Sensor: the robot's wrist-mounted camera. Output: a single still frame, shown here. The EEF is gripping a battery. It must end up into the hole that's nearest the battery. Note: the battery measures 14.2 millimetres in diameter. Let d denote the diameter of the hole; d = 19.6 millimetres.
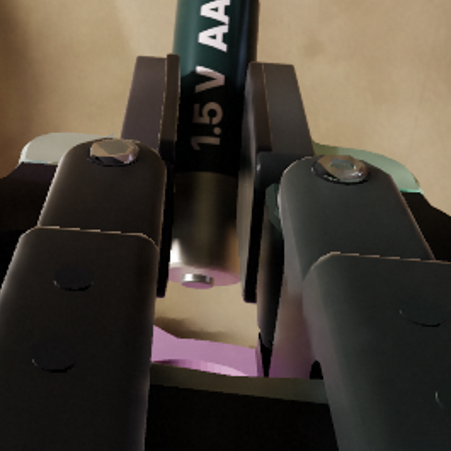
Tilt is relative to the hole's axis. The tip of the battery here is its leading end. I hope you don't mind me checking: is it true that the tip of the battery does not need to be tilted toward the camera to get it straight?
Yes

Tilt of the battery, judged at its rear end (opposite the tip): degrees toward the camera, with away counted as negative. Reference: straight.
-23°

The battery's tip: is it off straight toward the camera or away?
Toward, by 23°.

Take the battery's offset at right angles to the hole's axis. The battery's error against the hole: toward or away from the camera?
Toward

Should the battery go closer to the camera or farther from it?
Farther

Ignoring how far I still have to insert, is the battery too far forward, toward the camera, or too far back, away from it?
It's too far forward.
